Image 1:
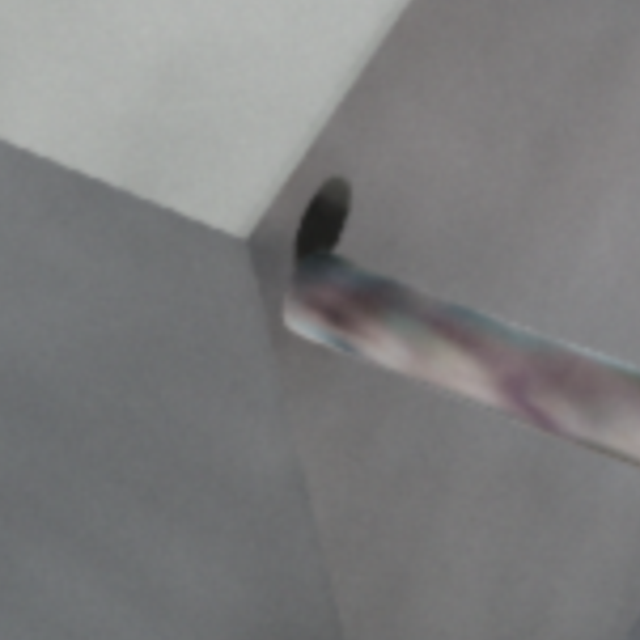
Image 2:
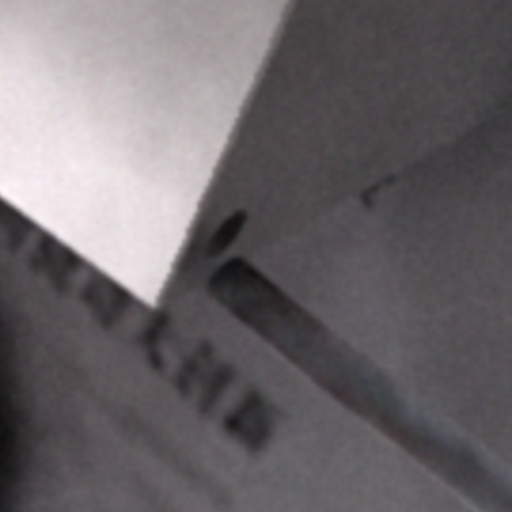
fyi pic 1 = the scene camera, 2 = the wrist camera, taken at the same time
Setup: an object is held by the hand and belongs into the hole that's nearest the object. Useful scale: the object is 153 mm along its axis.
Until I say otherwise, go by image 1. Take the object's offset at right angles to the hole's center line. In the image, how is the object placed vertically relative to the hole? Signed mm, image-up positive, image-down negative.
-4 mm
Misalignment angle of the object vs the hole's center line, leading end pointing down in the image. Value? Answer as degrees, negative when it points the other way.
+2
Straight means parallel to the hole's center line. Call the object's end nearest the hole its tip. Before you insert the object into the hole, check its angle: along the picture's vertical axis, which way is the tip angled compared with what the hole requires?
Down
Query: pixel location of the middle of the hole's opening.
(322, 224)
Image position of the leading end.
(305, 289)
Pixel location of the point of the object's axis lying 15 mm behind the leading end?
(545, 379)
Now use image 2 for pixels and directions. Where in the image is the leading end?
(222, 274)
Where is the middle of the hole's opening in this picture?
(226, 234)
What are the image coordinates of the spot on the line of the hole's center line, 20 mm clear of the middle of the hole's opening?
(394, 356)
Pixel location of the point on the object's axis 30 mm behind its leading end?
(465, 464)
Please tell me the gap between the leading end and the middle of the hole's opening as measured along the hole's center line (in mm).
1 mm
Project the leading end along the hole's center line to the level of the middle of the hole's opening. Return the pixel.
(212, 266)
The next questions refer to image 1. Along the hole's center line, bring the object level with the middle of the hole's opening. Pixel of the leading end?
(284, 281)
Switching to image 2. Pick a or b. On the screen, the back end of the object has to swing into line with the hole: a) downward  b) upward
b
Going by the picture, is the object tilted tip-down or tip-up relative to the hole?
tip-up
